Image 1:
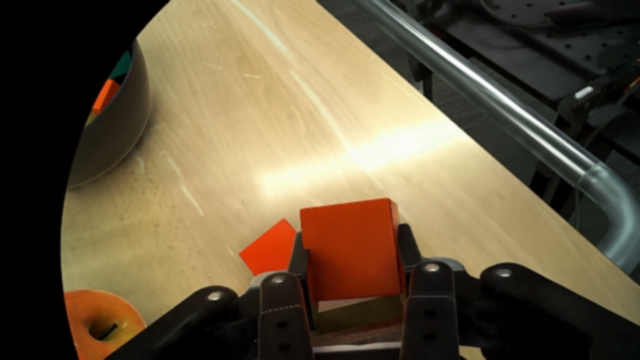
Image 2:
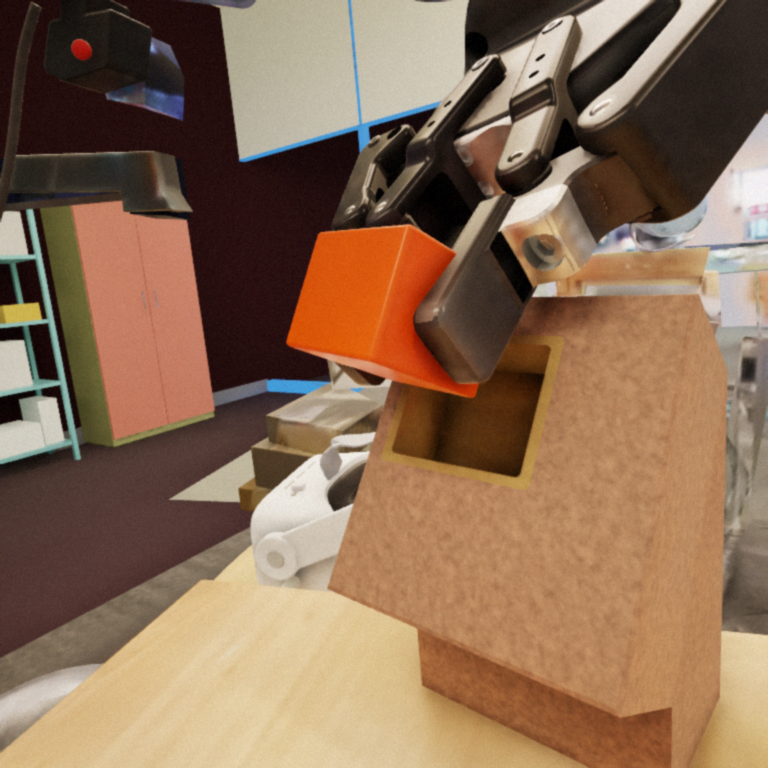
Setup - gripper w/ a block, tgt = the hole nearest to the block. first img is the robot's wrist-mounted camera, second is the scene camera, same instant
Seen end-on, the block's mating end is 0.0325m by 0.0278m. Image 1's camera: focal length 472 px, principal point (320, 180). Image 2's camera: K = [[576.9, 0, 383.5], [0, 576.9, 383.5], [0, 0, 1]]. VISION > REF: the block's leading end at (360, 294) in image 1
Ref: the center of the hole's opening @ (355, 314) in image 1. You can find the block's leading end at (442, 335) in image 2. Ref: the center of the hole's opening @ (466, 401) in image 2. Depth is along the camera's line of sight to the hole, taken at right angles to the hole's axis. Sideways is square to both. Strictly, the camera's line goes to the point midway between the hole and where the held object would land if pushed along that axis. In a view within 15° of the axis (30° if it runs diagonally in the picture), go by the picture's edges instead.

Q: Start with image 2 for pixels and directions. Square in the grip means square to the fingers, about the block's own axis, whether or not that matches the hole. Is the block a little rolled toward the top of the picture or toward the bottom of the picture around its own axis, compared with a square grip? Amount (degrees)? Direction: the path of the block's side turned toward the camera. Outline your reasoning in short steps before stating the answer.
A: Across its leading end, its midline runs from (426, 388) to (457, 282)
Square in the fingers, that would run from (433, 389) to (450, 282)
So it's rolled about 10° toward the bottom of the picture
=> Down, 10 degrees

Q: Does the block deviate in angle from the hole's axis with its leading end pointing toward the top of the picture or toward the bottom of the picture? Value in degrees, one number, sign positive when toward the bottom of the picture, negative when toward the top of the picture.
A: -11

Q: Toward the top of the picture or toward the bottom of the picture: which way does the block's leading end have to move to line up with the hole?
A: Down

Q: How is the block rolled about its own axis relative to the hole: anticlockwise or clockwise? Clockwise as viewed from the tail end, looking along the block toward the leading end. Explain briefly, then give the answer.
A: Across its leading end, its midline runs from (426, 388) to (457, 282)
Matched to the hole, that would run from (431, 389) to (452, 282)
So it's rolled about 7° clockwise
=> Clockwise

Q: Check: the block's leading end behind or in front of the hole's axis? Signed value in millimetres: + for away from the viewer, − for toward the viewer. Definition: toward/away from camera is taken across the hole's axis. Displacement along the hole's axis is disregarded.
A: +11.1

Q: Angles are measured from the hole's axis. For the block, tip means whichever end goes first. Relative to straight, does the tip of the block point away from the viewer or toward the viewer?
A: toward

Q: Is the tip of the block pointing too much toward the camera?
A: Yes
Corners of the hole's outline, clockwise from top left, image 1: (315, 313), (398, 292), (404, 315), (304, 339)
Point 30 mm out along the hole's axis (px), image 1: (335, 240)
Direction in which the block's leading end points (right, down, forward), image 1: [0.11, 0.98, -0.14]
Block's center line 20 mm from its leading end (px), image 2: (384, 309)
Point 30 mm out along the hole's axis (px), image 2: (399, 353)
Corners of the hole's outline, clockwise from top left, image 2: (424, 340), (551, 345), (519, 478), (390, 452)
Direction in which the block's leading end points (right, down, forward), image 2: [0.72, 0.24, 0.65]
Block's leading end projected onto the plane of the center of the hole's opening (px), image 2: (462, 352)
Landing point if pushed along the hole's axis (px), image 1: (368, 321)
